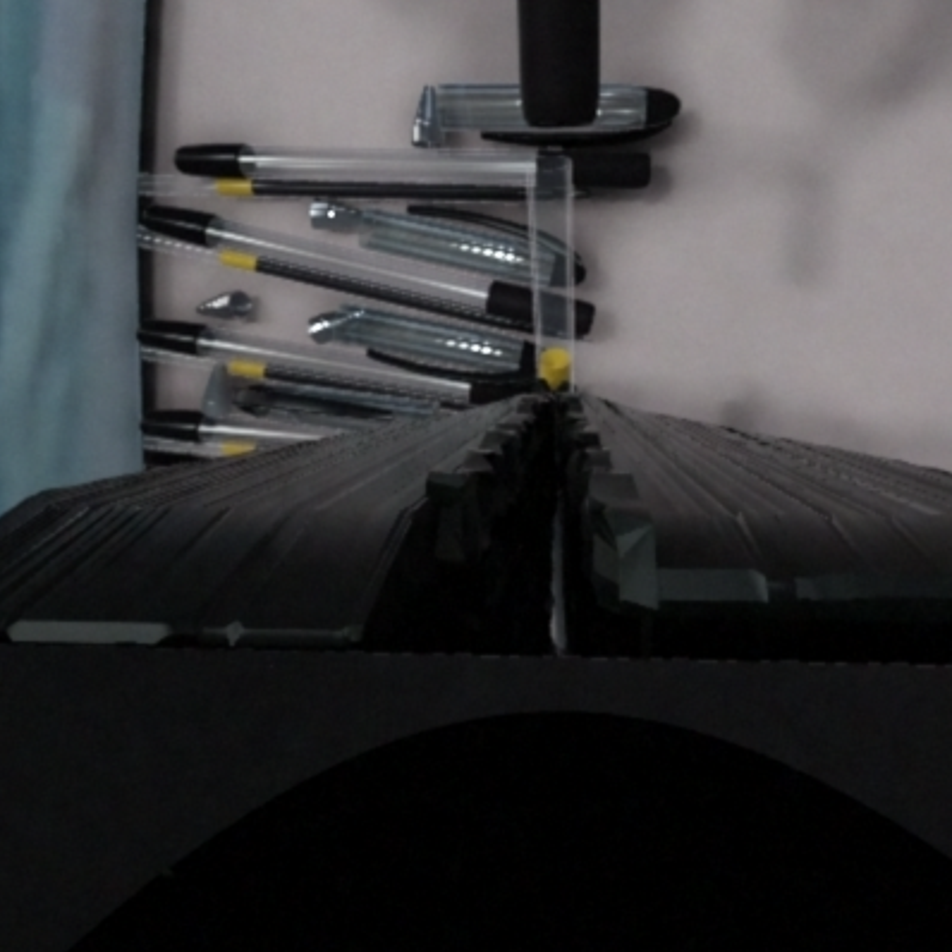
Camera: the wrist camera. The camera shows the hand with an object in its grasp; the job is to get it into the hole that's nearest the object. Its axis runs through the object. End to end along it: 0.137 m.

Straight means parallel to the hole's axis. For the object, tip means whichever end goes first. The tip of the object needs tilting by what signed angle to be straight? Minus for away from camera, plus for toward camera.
-20°
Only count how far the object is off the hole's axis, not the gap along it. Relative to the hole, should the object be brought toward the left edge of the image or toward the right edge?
It should be brought toward the right edge.
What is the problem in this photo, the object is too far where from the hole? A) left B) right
A
